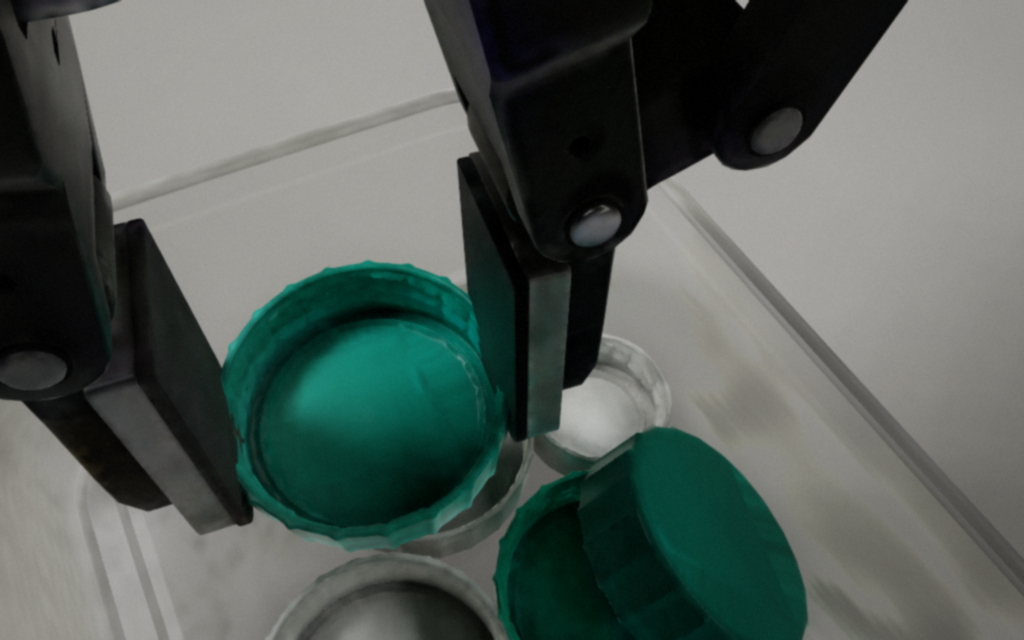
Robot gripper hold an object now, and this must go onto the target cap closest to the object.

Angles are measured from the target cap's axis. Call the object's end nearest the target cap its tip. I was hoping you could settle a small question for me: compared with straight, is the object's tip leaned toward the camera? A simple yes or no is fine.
No

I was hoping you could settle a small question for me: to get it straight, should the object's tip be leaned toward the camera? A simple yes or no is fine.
Yes

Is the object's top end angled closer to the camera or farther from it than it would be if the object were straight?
It's angled closer to the camera.

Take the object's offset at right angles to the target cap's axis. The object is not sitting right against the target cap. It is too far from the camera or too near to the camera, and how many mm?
Too near to the camera, by 7.1 mm.

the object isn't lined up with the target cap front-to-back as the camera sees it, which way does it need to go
back, away from the camera

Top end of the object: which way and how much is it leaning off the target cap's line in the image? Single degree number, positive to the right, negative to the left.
-2°

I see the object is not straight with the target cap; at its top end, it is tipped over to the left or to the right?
It is tipped to the left.

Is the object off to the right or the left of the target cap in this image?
The left

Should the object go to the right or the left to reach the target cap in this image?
The right
